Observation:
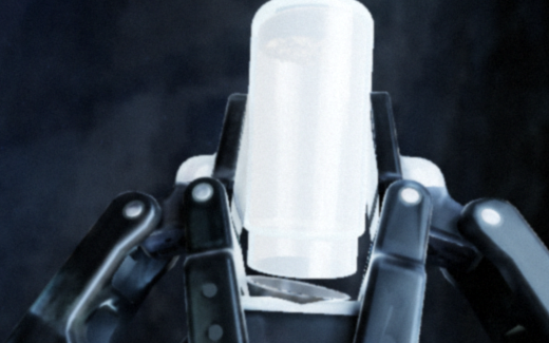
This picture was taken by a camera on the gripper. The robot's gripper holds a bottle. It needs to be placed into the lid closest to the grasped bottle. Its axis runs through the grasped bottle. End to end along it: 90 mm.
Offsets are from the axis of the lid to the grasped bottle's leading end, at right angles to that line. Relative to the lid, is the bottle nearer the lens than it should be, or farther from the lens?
Nearer
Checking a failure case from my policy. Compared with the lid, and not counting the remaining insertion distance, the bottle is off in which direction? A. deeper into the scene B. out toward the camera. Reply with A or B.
B
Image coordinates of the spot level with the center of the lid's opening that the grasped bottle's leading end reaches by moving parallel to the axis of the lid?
[296, 294]
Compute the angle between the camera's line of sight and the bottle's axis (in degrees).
78°
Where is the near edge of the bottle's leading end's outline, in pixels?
[300, 278]
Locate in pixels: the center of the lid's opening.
[297, 287]
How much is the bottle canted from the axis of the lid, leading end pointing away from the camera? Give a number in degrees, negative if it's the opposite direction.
8
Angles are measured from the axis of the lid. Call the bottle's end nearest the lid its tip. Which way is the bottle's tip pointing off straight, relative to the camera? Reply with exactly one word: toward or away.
away
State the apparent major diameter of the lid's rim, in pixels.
99 px
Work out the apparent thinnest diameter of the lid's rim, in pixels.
12 px
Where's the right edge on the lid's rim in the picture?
[346, 296]
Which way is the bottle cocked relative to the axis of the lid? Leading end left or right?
right
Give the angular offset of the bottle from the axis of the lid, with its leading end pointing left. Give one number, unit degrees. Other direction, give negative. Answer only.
-7
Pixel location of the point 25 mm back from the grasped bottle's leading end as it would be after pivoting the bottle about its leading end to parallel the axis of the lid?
[312, 197]
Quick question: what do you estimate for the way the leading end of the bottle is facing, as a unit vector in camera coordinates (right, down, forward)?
[-0.04, 1.00, 0.01]
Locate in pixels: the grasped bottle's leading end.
[301, 265]
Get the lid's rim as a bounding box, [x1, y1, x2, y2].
[248, 276, 346, 299]
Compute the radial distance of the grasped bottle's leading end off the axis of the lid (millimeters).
22.6 mm
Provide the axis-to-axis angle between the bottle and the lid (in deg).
11°
